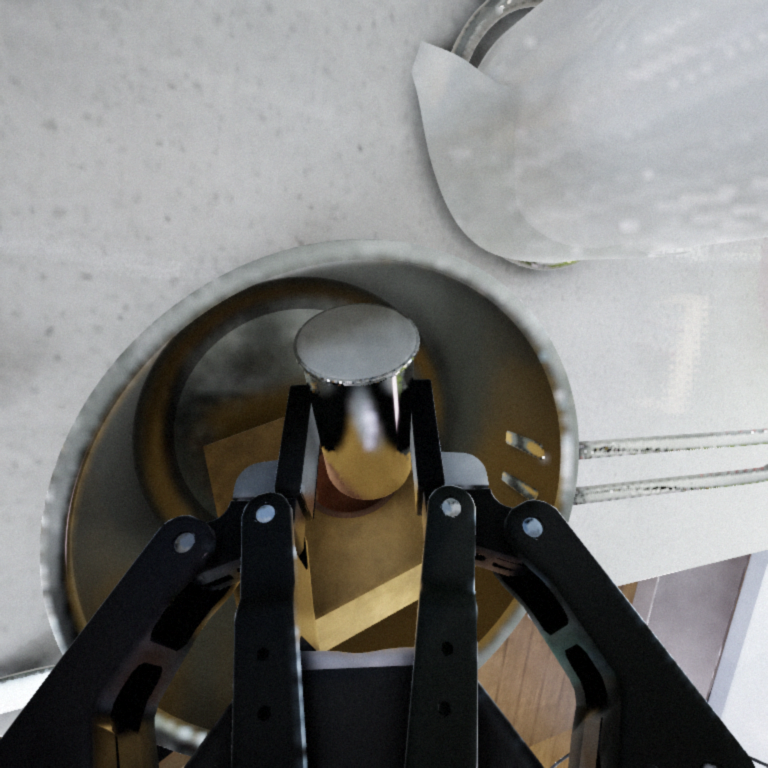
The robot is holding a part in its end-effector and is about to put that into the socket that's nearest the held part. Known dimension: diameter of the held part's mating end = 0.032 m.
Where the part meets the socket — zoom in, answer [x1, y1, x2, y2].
[250, 260, 530, 540]
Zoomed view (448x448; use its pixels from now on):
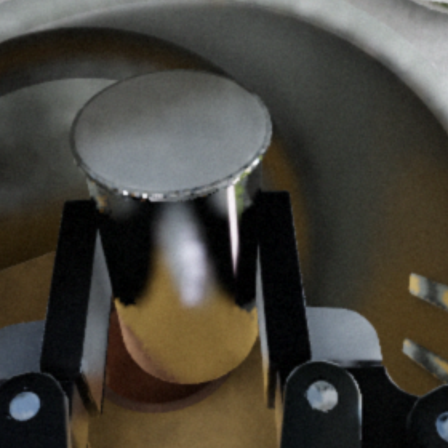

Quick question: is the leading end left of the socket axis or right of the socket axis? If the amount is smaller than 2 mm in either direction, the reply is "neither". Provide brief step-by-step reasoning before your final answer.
Leading end at (190, 325), socket at (161, 342)
Gap along the axis ≈ 5.0 mm
Pushed straight in, it lands at (192, 338)
Its miss has a component of 30.7 px right
Scale that way ≈ 4.16 px/mm
Offset = 30.7 / 4.16 = 7.4 mm
Final answer: Right

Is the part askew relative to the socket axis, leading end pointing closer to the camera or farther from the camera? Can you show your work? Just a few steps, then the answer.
If it were straight, the part would be seen about 39° from end-on
It's seen about 35° from end-on
Its tail end leans 39 - 35 = 4° closer to the camera, so its leading end points farther from the camera
Final answer: Farther

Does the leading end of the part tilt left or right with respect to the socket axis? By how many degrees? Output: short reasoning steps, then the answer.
Leading end at (190, 325)
50 mm back along its center line: (174, 168)
If it were straight, that would be at (170, 156)
The difference has a component of 2.5 px right
At about 5.39 px/mm, that's 2.5 / 5.39 = 0.5 mm
Its tail end leans asin(0.5 / 50) = 1° that way, so its leading end points left
Final answer: Left, 1 degree

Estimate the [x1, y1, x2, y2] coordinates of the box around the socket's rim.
[93, 290, 230, 403]

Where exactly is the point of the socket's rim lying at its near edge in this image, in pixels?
(169, 402)

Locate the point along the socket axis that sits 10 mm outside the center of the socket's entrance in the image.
(157, 316)

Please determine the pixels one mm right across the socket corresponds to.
4.2

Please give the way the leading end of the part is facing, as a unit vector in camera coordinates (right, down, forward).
[0.03, 0.71, 0.70]
